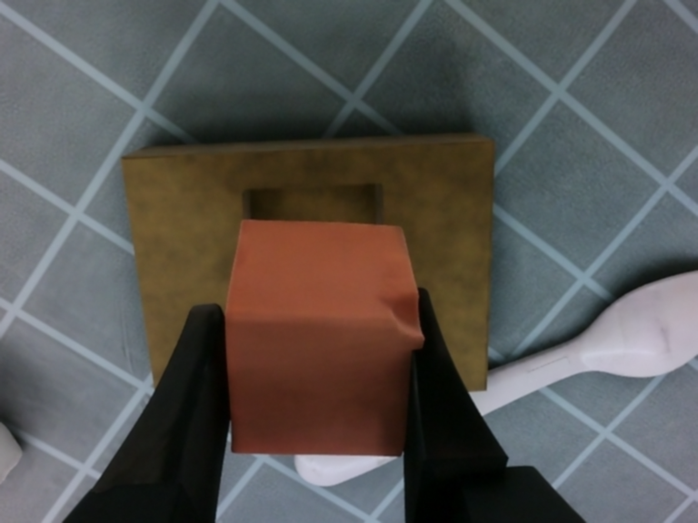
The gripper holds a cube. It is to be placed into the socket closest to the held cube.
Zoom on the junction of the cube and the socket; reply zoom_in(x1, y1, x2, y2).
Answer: zoom_in(200, 140, 510, 450)
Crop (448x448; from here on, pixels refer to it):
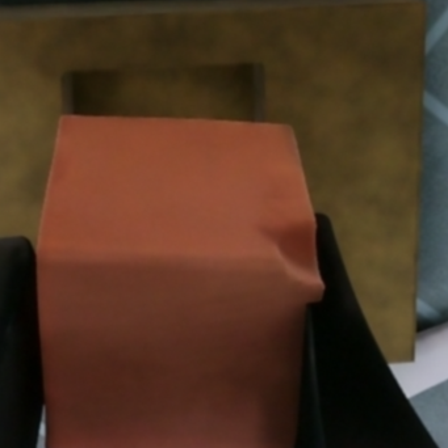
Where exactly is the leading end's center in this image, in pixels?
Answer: [167, 211]
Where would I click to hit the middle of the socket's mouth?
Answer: [165, 164]
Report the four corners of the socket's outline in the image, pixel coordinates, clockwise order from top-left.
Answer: [54, 71], [265, 61], [268, 250], [72, 262]
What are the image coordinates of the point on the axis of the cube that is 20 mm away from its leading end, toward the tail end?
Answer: [168, 291]
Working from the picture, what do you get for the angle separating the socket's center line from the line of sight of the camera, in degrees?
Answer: 16
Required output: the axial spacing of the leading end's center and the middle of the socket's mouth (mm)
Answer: 26.6
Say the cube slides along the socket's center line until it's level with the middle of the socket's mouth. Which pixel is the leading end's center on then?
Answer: [166, 165]
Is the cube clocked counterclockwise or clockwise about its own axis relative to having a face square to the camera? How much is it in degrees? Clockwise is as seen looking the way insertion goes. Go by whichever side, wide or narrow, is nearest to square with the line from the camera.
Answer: 4° clockwise
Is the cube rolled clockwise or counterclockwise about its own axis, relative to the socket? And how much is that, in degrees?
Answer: 6° clockwise
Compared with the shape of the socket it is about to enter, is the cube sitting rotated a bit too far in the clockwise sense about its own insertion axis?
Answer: Yes
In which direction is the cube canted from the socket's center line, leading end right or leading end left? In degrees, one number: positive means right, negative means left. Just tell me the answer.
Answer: 1
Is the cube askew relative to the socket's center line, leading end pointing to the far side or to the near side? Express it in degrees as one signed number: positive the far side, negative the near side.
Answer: -15
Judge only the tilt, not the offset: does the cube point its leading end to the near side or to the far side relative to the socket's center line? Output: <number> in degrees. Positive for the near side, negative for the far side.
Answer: 15
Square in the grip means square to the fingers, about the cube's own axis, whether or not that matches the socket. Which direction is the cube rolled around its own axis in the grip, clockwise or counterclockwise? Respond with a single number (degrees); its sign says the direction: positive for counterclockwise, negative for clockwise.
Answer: -6
